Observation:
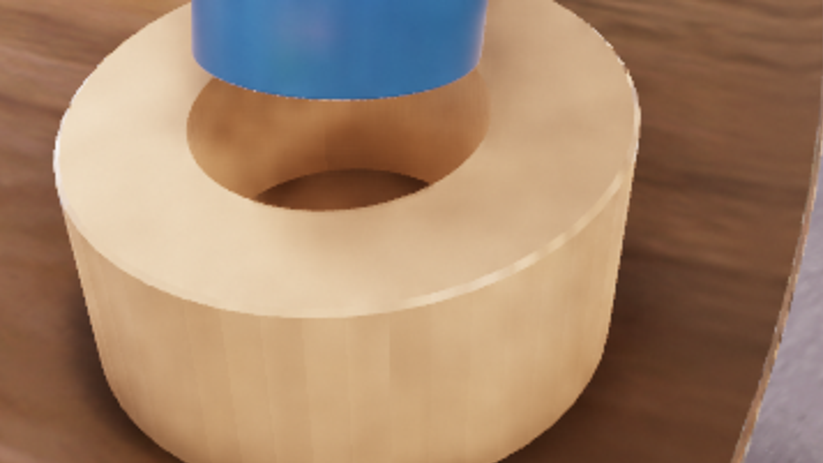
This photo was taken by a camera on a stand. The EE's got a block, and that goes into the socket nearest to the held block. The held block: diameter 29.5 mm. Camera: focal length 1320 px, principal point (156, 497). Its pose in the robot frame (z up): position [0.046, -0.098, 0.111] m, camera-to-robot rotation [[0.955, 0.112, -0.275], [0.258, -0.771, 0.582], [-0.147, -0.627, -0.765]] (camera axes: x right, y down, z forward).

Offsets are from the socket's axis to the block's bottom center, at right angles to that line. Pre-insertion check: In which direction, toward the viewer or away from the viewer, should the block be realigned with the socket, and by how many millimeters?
Toward the viewer, 2 mm

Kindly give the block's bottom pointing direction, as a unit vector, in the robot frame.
[-0.05, -0.27, -0.96]

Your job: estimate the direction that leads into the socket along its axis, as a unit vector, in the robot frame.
[0.00, 0.00, -1.00]

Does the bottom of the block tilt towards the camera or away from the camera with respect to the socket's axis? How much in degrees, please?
14.5° towards

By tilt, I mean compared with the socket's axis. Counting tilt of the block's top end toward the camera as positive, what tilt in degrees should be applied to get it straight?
14.5°

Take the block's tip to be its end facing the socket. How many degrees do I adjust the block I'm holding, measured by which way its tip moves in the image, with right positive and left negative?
6.2°

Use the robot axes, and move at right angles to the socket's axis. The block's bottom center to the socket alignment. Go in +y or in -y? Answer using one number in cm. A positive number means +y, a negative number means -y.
-0.2
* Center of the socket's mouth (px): (336, 113)
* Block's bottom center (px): (334, 50)
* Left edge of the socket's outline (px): (186, 127)
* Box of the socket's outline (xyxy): [186, 28, 491, 210]
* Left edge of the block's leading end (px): (191, 49)
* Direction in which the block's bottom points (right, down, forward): [0.02, 0.80, 0.60]
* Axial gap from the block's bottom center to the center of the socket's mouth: 0.6 cm
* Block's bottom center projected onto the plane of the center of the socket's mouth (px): (337, 103)
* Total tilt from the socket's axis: 15.8°
